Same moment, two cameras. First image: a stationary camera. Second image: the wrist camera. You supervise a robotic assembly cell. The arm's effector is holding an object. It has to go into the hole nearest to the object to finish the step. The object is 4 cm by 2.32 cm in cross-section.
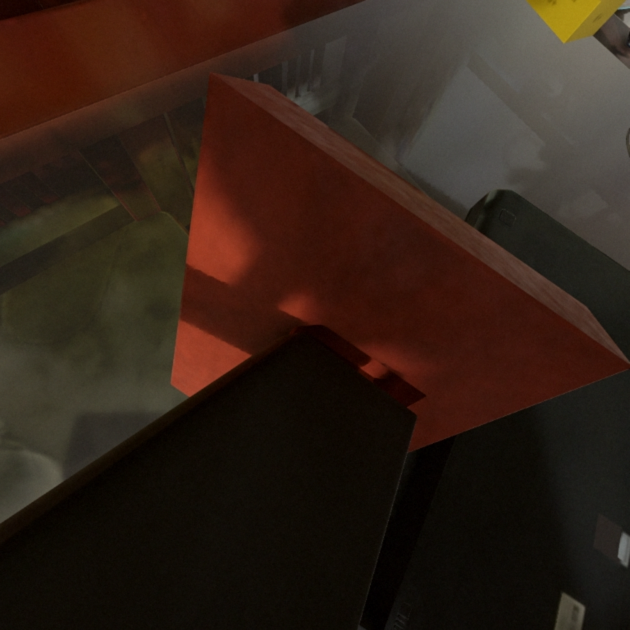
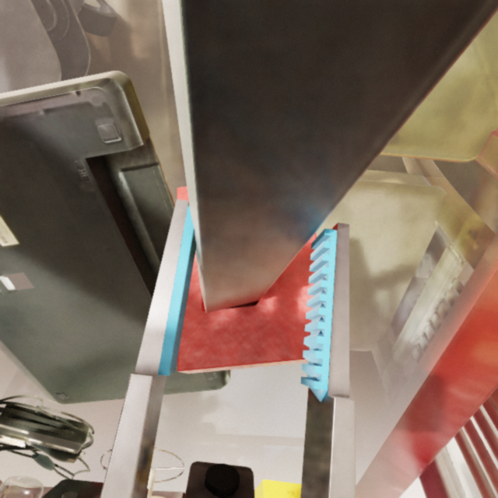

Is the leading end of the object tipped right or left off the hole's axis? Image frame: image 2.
Left

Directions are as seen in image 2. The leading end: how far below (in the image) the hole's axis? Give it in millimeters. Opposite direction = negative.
1.3

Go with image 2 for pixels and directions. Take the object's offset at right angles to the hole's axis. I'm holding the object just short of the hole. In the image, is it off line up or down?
down

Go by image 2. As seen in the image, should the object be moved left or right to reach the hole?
Left

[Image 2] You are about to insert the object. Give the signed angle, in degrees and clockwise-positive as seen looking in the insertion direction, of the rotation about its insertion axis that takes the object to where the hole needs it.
+10°

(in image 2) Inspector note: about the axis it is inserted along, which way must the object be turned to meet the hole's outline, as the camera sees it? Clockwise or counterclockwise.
clockwise

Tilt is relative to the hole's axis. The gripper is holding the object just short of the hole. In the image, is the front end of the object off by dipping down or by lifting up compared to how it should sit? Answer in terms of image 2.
up
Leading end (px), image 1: (329, 390)
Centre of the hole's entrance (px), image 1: (343, 373)
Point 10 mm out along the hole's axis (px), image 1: (333, 400)
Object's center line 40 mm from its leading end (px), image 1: (206, 543)
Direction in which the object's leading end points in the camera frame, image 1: [0.50, -0.34, 0.80]
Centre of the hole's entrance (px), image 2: (232, 289)
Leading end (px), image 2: (233, 287)
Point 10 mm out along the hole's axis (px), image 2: (229, 285)
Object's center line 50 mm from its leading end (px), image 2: (240, 267)
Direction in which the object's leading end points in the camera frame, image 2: [-0.10, 0.29, 0.95]
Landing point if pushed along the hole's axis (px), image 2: (236, 291)
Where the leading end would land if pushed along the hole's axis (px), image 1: (339, 366)
